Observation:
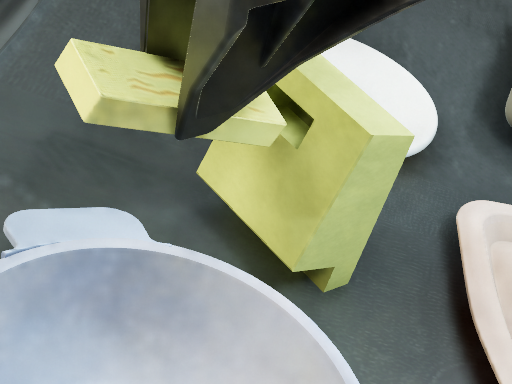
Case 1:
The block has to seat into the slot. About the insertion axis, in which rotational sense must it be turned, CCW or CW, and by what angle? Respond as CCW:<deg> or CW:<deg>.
CCW:10
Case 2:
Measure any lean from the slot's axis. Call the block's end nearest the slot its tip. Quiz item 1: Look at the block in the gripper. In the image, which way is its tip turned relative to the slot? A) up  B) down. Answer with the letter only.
B
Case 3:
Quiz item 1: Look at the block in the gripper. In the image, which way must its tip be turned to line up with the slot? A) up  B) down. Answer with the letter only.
A
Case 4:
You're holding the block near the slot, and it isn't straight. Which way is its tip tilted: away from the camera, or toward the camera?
toward
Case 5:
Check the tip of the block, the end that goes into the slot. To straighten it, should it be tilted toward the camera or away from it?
Away from it
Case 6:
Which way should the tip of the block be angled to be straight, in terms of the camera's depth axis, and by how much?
Away from the camera, 5°
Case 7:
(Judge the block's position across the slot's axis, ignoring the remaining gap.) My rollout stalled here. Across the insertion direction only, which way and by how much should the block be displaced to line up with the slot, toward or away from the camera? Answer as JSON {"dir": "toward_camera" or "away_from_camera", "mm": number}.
{"dir": "away_from_camera", "mm": 1.8}
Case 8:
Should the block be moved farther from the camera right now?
Yes
